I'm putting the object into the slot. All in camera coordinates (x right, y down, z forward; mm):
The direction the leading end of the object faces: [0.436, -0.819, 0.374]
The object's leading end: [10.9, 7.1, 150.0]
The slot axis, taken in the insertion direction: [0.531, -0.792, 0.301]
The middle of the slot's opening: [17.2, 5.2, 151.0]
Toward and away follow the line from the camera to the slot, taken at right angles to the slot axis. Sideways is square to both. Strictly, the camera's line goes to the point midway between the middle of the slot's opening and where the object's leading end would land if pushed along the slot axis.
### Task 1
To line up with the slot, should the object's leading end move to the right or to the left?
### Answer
right
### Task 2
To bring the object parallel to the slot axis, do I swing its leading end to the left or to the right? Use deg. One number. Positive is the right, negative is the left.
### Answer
6
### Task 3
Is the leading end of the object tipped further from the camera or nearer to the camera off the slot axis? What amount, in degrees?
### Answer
4° further
